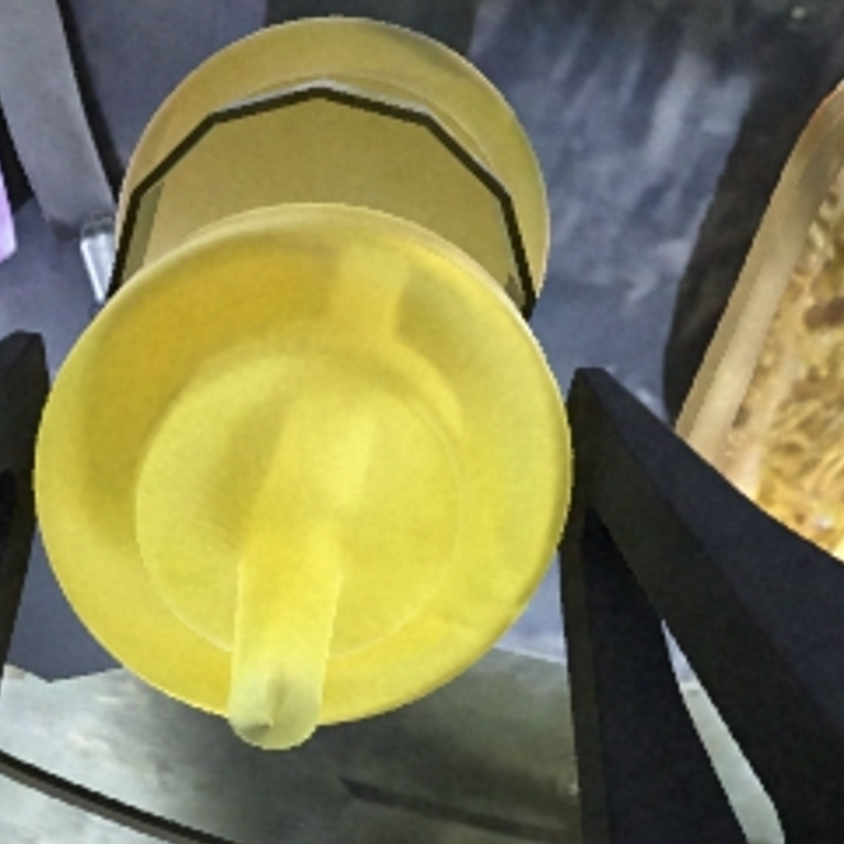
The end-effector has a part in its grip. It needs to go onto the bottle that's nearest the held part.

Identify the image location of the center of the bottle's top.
[320, 302]

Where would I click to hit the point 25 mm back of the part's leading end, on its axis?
[295, 541]

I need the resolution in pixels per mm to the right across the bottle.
8.6

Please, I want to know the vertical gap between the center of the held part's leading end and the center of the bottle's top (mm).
9.5

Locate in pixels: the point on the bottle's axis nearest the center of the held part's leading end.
[316, 325]

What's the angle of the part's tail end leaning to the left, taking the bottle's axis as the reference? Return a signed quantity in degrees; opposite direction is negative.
-1

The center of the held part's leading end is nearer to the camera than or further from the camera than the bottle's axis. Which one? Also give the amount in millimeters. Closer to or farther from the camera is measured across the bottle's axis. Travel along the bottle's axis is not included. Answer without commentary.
14.6 mm further

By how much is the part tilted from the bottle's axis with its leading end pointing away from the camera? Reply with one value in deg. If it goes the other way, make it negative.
4

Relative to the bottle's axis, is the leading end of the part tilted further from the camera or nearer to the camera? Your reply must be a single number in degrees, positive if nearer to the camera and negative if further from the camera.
-4
